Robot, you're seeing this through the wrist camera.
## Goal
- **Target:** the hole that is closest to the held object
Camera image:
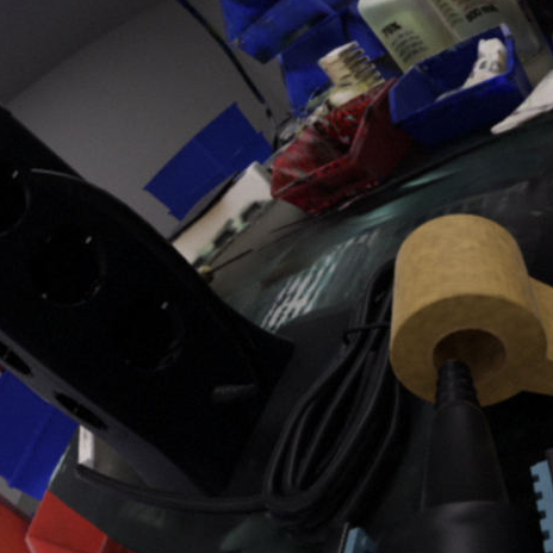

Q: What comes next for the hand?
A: Tilt the held object's tail end 4° to the far side, pivoting on its leading end. Shift the held object 4.2 mm right. Then push it straight in.
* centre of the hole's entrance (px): (469, 357)
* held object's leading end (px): (453, 365)
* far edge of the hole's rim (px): (471, 382)
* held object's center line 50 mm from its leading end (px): (467, 544)
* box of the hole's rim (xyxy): [431, 328, 506, 382]
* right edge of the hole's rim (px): (506, 354)
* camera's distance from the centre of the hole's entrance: 12.4 cm
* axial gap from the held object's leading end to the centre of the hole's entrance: 2.7 mm
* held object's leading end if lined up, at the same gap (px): (470, 364)
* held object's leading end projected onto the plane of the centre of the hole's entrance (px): (452, 358)
